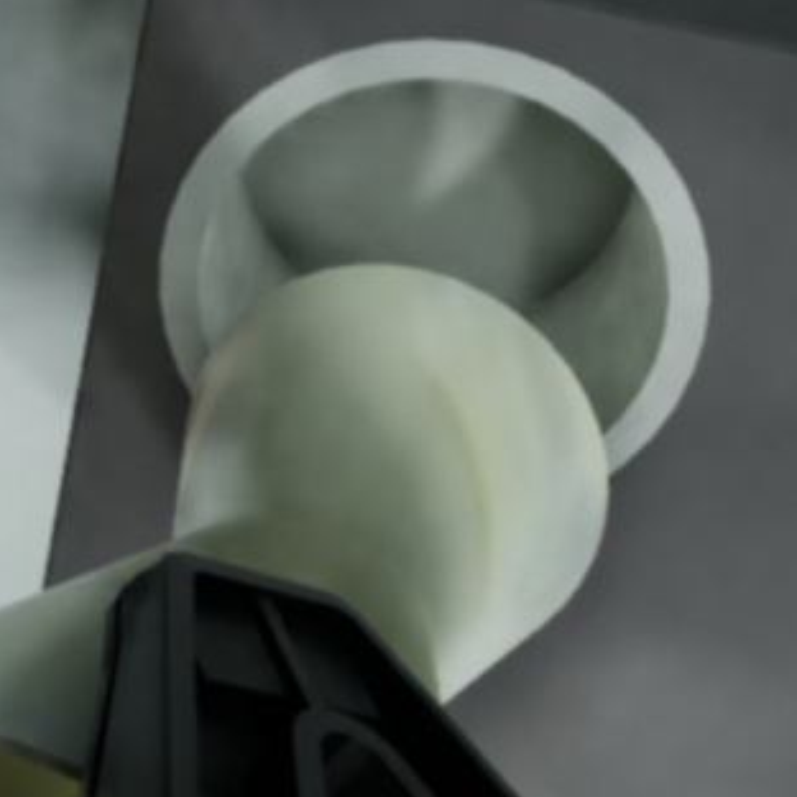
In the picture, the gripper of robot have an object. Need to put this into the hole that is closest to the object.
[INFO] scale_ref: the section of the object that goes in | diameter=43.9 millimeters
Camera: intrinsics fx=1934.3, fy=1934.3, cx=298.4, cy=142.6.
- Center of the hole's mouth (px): (431, 297)
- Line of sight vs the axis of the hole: 28 deg
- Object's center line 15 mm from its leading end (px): (354, 535)
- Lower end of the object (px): (391, 469)
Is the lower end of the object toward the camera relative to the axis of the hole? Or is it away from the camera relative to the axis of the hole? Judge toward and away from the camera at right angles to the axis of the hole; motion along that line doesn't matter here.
Away
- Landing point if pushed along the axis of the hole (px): (394, 431)
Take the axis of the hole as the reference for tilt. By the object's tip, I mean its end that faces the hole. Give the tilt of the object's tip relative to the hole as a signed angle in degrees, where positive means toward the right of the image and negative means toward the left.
+12°
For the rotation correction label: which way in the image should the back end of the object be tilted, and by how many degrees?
Right, 12°
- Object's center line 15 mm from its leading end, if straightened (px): (385, 555)
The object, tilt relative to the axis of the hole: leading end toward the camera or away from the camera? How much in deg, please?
7 deg away
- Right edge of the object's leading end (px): (607, 504)
